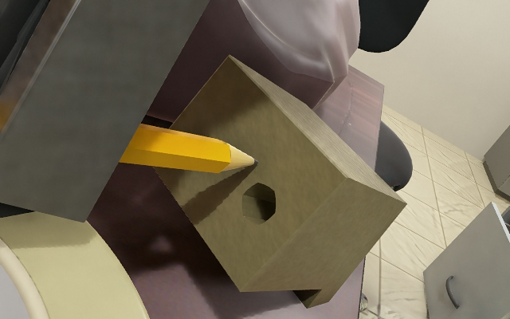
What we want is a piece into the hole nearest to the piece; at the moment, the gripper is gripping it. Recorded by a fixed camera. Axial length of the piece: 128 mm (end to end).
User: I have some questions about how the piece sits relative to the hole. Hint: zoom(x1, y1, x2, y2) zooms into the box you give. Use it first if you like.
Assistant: zoom(190, 109, 400, 319)
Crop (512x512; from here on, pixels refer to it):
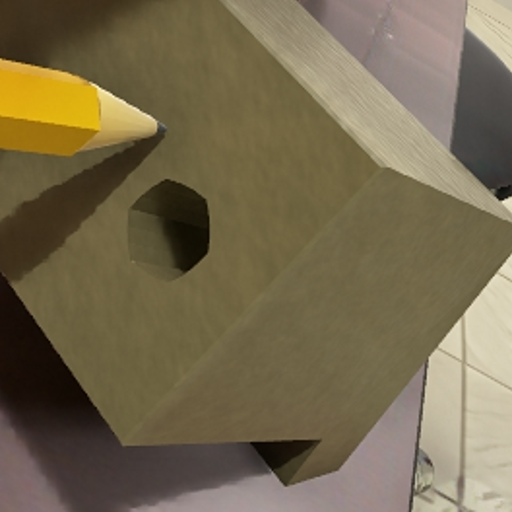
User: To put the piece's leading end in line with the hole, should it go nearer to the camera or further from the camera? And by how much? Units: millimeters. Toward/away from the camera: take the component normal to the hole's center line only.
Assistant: nearer, 4 mm
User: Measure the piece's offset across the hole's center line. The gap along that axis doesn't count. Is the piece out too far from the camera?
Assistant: Yes
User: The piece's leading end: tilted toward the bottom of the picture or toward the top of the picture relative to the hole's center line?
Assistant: up
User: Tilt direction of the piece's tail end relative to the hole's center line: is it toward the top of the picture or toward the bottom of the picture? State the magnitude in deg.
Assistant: down, 6°
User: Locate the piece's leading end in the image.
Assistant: (164, 129)
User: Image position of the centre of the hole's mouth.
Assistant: (167, 230)
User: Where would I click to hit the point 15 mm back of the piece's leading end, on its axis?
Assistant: (81, 116)
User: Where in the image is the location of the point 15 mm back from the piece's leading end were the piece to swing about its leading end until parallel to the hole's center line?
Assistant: (84, 99)
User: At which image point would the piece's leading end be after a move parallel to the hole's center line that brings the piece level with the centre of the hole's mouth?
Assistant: (166, 129)
